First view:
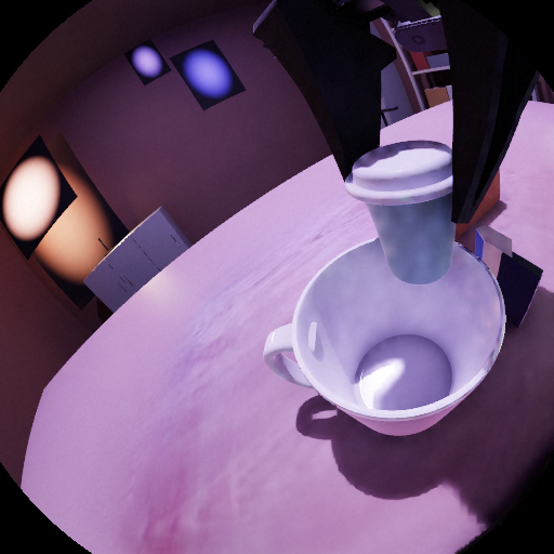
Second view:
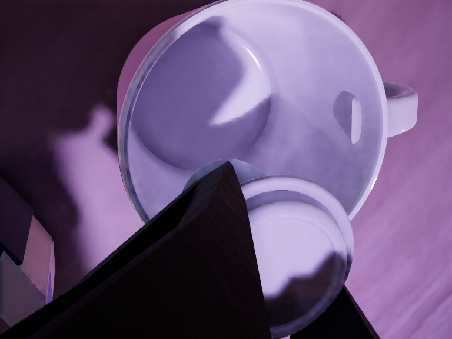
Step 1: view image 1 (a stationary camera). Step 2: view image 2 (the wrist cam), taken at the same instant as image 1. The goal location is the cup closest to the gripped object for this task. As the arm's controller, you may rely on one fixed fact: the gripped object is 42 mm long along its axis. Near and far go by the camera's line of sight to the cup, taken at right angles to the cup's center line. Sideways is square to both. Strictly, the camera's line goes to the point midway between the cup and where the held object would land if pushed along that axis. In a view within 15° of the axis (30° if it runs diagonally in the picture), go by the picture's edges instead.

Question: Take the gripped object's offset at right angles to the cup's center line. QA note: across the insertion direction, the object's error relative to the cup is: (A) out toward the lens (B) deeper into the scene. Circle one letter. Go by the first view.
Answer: B

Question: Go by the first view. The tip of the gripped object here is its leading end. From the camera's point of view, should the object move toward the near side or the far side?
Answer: Toward the near side.

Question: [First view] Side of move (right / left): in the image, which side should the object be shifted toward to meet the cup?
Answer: Left

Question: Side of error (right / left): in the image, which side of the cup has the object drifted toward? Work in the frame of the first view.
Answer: Right

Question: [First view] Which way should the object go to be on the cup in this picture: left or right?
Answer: left
